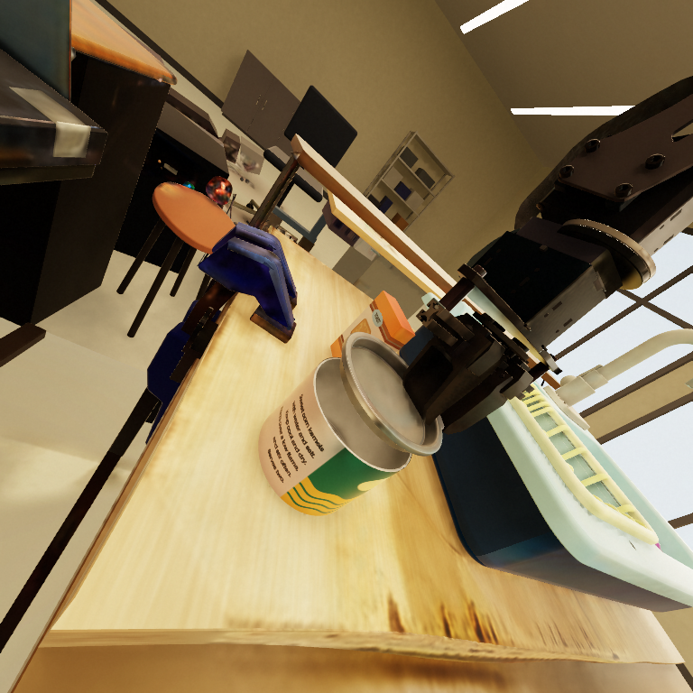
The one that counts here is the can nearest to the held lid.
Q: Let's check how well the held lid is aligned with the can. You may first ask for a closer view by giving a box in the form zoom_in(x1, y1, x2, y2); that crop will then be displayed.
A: zoom_in(260, 290, 470, 500)
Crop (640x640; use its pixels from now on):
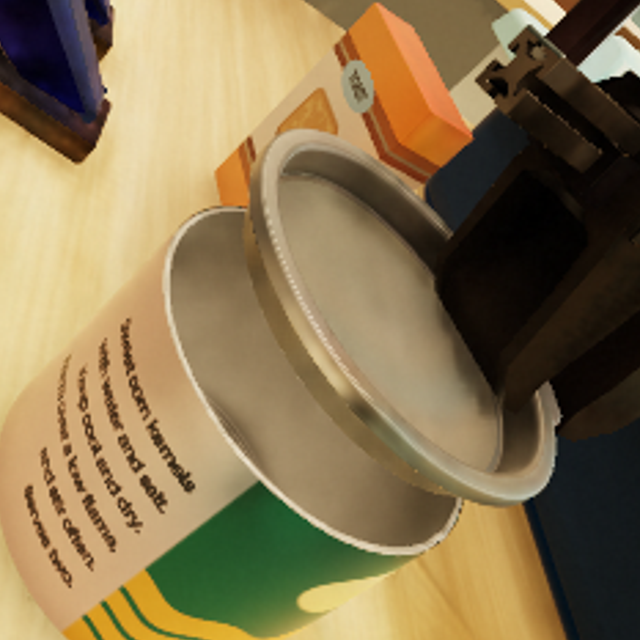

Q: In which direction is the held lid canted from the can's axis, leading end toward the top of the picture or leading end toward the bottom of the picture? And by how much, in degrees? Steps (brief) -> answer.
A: Leading end at (375,322)
10 mm back along its center line: (422,289)
If it were straight, that would be at (419,286)
The difference has a component of 3.8 px toward the bottom of the picture
At about 6.53 px/mm, that's 3.8 / 6.53 = 0.6 mm
Its back end leans asin(0.6 / 10) = 3° that way, so its leading end points toward the top of the picture
So: up, 3 degrees

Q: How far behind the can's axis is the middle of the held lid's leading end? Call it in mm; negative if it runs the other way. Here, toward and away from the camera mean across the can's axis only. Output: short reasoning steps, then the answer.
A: Leading end at (375,322), can at (324,359)
Gap along the axis ≈ 9.9 mm
Pushed straight in, it lands at (334,356)
Its miss has a component of 9.7 px away from the viewer
Scale that way ≈ 3.12 px/mm
Offset = 9.7 / 3.12 = 3.1 mm
So: 3.1

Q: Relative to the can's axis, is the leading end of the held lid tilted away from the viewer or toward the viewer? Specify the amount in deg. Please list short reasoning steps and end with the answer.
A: If it were straight, the held lid would be seen about 63° from end-on
It's seen about 64° from end-on
Its back end leans 64 - 63 = 1° away from the viewer, so its leading end points toward the viewer
So: toward, 1 degree
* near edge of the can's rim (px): (229,436)
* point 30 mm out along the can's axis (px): (458,249)
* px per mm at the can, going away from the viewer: 3.2
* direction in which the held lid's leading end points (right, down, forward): [-0.68, 0.60, 0.43]
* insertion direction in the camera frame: [-0.63, 0.64, 0.44]
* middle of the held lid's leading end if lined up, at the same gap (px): (366,325)
